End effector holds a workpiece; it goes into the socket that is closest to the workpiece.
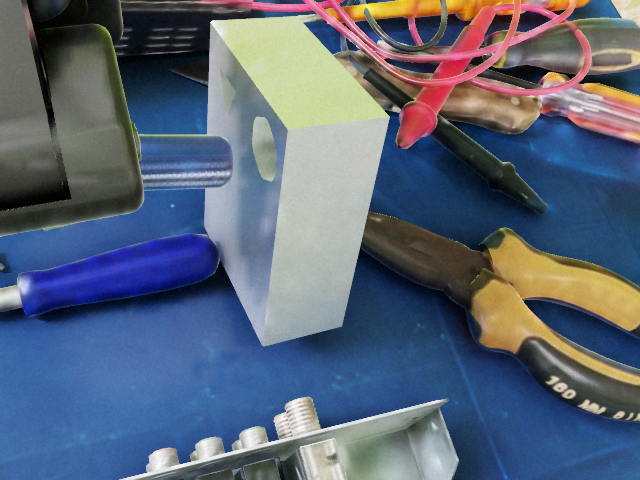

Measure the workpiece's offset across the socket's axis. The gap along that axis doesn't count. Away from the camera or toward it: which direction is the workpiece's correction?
Toward the camera.
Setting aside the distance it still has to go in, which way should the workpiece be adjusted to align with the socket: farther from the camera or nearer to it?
Nearer
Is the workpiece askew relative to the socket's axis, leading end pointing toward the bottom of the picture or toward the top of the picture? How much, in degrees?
6° down
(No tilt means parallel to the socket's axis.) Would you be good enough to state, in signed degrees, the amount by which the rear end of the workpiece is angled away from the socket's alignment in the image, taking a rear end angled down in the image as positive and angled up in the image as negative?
-6°
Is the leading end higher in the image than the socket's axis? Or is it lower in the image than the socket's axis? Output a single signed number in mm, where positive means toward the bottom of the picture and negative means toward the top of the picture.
+2.0
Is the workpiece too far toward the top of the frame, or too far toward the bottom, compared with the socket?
Too far toward the bottom
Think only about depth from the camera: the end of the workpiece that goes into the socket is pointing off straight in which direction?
Away from the camera
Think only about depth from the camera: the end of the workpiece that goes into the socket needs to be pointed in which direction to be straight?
Toward the camera
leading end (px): [227, 161]
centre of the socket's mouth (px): [264, 148]
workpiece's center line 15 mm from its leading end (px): [176, 161]
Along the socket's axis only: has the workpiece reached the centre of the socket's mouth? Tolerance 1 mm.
no
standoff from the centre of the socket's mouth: 9.9 mm
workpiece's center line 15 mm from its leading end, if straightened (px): [176, 168]
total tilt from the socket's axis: 8°
